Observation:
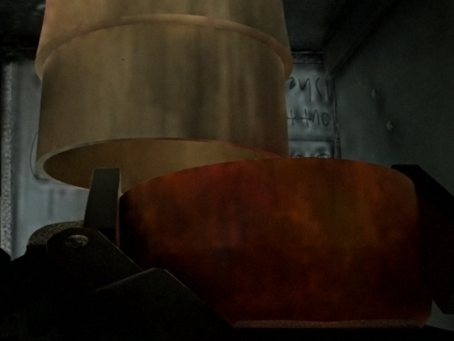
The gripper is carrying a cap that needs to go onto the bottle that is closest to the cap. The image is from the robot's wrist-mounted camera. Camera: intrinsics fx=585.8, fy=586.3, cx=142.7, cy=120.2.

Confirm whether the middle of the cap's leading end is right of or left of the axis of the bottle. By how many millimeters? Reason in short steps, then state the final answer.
Leading end at (259, 203), bottle at (161, 173)
Gap along the axis ≈ 8.9 mm
Pushed straight on, it lands at (257, 170)
Its miss has a component of 96.0 px right
Scale that way ≈ 3.68 px/mm
Offset = 96.0 / 3.68 = 26.1 mm
So: right, 26.1 mm

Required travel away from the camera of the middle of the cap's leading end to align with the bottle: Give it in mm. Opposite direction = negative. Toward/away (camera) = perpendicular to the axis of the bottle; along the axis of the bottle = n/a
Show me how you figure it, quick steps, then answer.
Leading end at (259, 203), bottle at (161, 173)
Gap along the axis ≈ 8.9 mm
Pushed straight on, it lands at (257, 170)
Its miss has a component of 2.2 px toward the camera
Scale that way ≈ 0.86 px/mm
Offset = 2.2 / 0.86 = 2.6 mm
So: 2.6

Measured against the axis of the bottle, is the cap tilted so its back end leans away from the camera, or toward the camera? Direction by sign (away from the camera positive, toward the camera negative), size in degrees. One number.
-4

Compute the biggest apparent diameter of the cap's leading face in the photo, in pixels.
298 px

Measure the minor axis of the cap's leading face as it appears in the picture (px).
74 px

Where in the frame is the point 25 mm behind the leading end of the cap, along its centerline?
(267, 302)

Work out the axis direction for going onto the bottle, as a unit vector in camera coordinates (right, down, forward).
[0.02, -0.95, 0.32]

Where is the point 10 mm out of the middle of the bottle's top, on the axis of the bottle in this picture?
(161, 209)

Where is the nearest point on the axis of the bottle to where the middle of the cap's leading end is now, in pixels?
(161, 205)
